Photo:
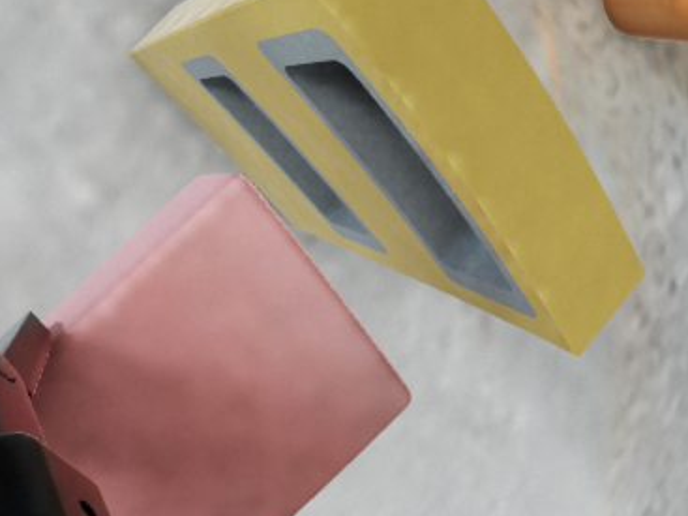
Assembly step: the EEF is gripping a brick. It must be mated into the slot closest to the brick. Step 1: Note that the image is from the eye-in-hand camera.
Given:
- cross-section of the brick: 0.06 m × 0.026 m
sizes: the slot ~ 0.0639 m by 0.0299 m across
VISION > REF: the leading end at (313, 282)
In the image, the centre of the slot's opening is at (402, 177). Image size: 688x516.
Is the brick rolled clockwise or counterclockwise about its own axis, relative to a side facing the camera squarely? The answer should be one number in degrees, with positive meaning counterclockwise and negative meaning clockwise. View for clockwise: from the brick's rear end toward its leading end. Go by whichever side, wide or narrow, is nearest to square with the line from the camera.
-22
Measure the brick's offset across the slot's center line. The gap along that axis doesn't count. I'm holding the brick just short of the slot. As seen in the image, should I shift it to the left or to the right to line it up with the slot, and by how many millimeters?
To the left, 1.4 mm
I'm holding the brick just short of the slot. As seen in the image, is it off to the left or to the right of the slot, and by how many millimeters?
To the right, 1.4 mm
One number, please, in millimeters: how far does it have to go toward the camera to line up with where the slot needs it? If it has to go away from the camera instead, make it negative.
-4.2 mm
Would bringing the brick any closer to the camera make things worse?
Yes
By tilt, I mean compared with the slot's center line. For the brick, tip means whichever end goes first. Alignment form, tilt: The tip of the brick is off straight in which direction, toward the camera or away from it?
The tip is off straight by 5° away from the camera.
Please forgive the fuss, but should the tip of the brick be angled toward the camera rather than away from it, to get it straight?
Yes
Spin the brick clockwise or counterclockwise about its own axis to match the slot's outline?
Clockwise
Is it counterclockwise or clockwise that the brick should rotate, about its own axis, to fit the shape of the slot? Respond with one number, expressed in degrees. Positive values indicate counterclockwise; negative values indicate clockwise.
-3
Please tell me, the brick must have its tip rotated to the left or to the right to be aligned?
To the left.
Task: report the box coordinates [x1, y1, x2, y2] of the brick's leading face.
[203, 168, 419, 398]
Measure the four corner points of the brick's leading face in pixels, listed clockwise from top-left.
(203, 170), (243, 168), (419, 398), (363, 368)
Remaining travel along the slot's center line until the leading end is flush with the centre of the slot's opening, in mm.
30.6 mm
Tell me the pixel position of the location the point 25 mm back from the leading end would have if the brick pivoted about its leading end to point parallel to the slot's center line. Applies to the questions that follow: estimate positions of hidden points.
(228, 371)
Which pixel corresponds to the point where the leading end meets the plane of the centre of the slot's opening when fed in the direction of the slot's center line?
(411, 177)
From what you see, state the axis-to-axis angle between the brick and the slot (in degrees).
6
